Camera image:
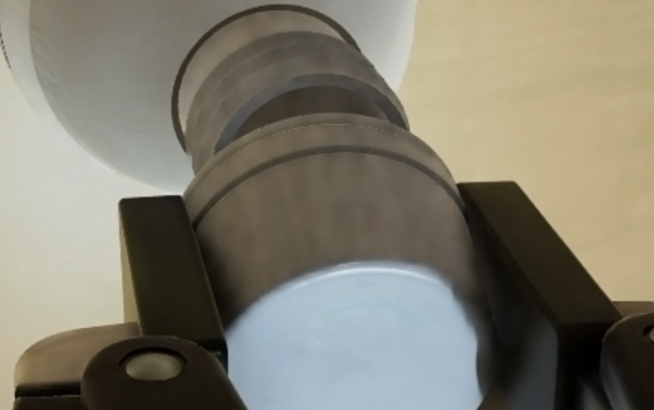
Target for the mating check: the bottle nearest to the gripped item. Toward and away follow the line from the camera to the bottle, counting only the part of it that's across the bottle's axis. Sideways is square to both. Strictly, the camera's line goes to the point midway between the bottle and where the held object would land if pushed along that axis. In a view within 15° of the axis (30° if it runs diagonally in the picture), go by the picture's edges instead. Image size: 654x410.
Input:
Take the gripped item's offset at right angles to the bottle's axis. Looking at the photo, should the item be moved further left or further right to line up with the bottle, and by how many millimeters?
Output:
Further right, 3 mm
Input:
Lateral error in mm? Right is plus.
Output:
-3 mm
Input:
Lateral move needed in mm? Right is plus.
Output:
3 mm
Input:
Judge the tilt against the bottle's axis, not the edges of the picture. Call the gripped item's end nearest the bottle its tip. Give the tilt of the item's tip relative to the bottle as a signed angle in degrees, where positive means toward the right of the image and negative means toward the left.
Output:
+8°
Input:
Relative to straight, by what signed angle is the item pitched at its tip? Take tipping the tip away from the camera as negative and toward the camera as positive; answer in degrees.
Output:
+6°
